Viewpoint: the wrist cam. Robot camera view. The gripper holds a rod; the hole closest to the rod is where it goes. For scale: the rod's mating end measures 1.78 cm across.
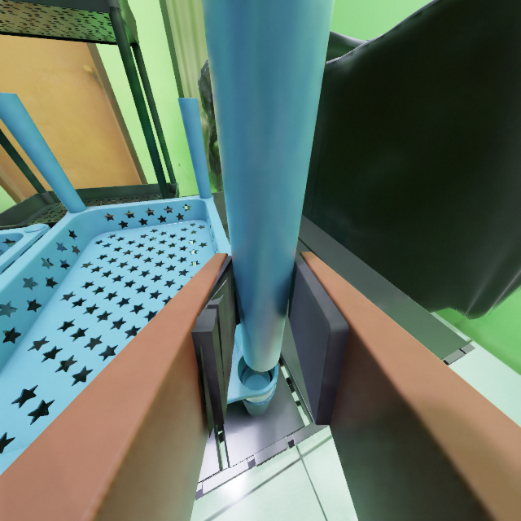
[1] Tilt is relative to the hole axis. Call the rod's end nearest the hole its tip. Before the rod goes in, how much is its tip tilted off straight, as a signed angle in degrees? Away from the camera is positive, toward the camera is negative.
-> -6°
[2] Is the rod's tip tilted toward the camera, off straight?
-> Yes.
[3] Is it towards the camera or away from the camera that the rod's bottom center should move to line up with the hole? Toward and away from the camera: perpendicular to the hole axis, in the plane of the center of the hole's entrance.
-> towards
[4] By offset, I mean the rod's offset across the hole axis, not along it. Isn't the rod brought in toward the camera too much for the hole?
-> No
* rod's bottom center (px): (261, 353)
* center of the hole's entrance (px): (256, 367)
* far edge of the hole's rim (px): (256, 348)
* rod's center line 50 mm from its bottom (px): (262, 271)
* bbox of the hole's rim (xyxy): [237, 349, 274, 389]
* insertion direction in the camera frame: [-0.01, 0.77, 0.64]
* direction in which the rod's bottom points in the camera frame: [-0.01, 0.83, 0.56]
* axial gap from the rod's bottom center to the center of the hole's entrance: 12.8 mm
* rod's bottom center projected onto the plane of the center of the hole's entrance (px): (261, 364)
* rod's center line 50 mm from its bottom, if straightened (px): (263, 282)
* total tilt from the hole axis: 6°
